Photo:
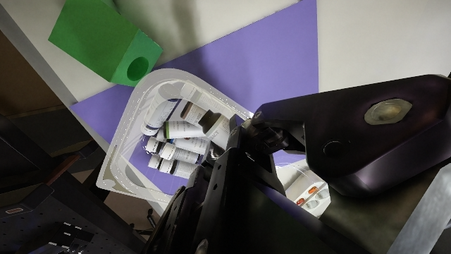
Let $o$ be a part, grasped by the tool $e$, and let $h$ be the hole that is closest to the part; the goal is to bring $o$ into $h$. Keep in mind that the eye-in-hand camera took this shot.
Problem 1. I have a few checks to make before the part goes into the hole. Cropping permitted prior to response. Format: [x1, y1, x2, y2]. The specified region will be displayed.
[80, 0, 270, 190]
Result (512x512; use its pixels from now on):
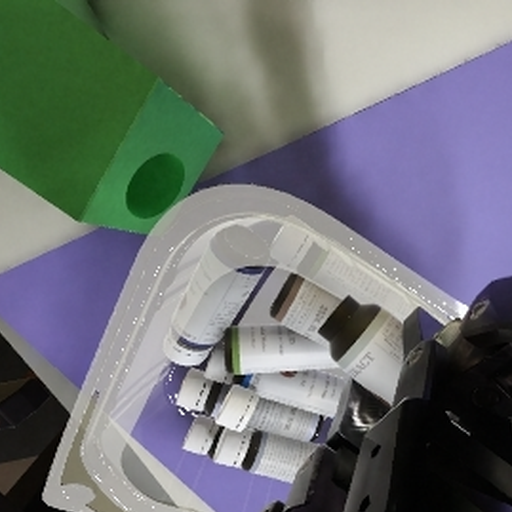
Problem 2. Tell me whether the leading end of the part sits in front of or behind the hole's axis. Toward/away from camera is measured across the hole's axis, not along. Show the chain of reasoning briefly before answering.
Leading end at (332, 313), hole at (157, 187)
Gap along the axis ≈ 73.8 mm
Pushed straight in, it lands at (132, 171)
Its miss has a component of 29.0 px toward the viewer
Scale that way ≈ 2.14 px/mm
Offset = 29.0 / 2.14 = 13.6 mm
Answer: In front
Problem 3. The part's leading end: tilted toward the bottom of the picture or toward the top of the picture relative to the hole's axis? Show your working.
Leading end at (332, 313)
20 mm back along its center line: (380, 352)
If it were straight, that would be at (383, 349)
The difference has a component of 4.6 px toward the bottom of the picture
At about 3.06 px/mm, that's 4.6 / 3.06 = 1.5 mm
Its rear end leans asin(1.5 / 20) = 4° that way, so its leading end points toward the top of the picture
Answer: Up
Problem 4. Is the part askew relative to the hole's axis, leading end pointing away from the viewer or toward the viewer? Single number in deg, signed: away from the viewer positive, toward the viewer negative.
-3
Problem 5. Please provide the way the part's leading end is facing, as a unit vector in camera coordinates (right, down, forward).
[-0.76, -0.63, -0.14]
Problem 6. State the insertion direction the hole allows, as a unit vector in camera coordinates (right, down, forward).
[-0.81, -0.58, -0.09]
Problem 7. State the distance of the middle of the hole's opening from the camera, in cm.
16.1 cm
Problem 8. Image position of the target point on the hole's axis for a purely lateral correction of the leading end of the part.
(336, 313)
